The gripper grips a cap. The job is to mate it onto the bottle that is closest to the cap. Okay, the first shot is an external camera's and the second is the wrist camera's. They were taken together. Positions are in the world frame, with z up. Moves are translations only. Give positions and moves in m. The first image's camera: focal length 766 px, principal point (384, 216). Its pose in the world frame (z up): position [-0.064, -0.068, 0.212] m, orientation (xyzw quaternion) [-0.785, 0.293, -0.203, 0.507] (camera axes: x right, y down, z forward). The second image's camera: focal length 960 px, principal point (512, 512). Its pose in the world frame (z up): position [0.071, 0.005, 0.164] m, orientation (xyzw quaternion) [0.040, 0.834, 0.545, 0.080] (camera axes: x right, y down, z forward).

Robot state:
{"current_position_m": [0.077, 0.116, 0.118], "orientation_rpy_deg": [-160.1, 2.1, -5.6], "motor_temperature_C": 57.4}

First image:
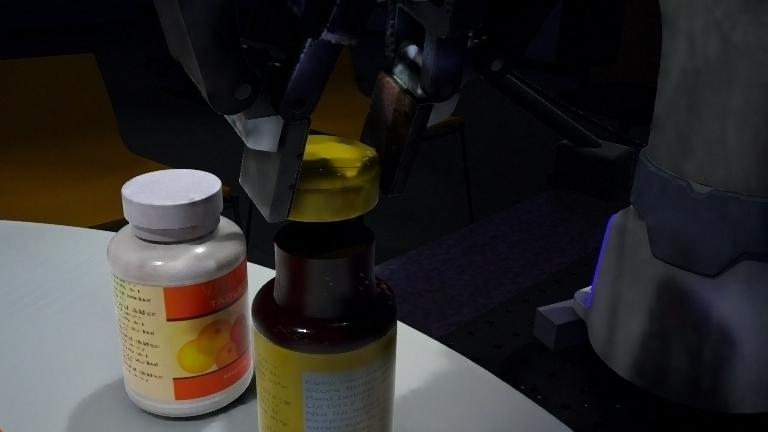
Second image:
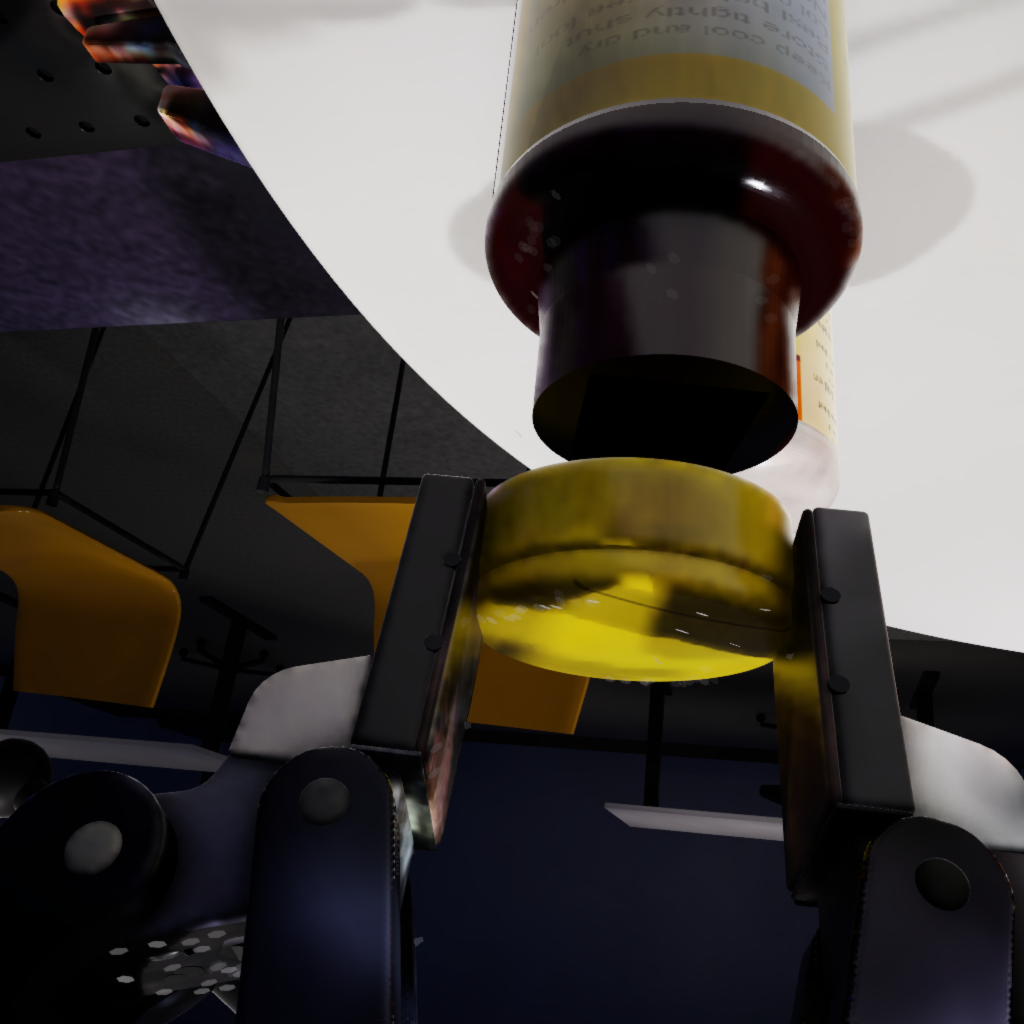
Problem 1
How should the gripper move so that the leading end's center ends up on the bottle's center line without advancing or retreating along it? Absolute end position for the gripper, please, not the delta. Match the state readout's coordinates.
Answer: [0.073, 0.108, 0.118]

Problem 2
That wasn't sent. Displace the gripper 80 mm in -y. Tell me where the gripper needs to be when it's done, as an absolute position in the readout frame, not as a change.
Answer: [0.077, 0.036, 0.118]
